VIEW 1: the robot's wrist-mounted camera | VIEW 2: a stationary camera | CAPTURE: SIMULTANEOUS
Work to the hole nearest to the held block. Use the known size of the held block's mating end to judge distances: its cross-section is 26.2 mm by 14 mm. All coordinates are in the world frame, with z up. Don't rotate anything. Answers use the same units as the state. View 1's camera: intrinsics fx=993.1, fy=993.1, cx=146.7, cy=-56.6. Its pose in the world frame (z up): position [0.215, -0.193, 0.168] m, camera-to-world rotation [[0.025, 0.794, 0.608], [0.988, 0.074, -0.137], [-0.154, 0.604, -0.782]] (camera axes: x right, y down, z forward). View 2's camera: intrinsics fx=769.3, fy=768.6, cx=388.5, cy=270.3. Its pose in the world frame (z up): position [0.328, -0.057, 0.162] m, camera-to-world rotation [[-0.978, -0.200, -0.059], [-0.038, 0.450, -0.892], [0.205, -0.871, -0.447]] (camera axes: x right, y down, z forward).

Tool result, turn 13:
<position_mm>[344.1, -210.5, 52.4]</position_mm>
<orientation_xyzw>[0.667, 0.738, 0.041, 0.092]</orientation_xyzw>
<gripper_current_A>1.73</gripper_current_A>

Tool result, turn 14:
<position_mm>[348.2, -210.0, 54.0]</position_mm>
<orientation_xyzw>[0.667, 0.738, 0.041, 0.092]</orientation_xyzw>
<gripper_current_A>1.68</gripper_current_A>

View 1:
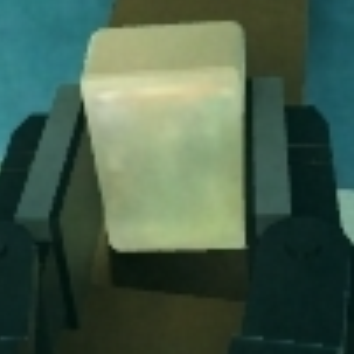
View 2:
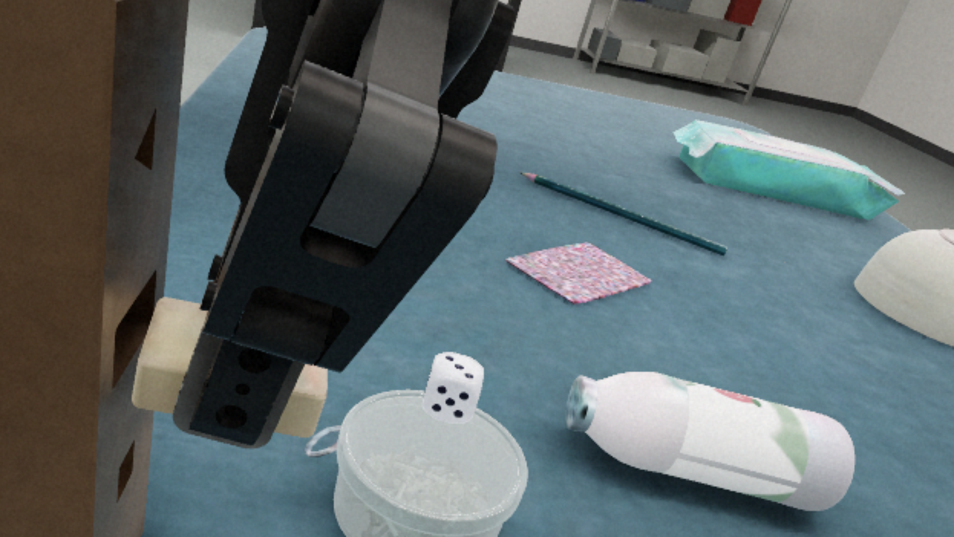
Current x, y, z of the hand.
[348.2, -210.0, 54.0]
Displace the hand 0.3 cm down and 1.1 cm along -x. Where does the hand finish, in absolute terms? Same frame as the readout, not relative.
[337.2, -210.0, 51.0]
